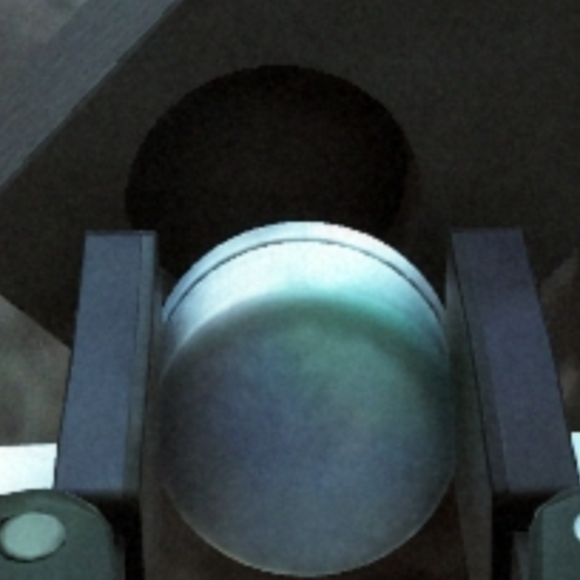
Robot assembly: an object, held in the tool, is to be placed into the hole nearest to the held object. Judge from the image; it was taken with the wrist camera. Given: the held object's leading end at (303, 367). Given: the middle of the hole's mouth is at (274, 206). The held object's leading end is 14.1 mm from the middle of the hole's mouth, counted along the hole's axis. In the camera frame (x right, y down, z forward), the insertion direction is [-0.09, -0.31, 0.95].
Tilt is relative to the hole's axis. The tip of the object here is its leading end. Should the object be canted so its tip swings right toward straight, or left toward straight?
Left

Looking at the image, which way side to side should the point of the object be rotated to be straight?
Left

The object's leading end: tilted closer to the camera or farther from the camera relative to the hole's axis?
farther

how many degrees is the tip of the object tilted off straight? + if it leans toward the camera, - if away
-7°

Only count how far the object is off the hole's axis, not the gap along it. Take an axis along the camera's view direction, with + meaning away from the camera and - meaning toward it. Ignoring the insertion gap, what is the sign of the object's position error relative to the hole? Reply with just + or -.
+

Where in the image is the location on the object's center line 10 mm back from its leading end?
(307, 409)

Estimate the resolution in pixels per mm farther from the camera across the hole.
9.3

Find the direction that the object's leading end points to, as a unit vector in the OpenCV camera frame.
[0.00, -0.21, 0.98]

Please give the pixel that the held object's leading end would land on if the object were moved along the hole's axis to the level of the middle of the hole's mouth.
(285, 302)

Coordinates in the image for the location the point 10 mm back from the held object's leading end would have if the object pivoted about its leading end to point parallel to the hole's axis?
(317, 419)

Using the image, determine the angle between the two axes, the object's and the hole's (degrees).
8°
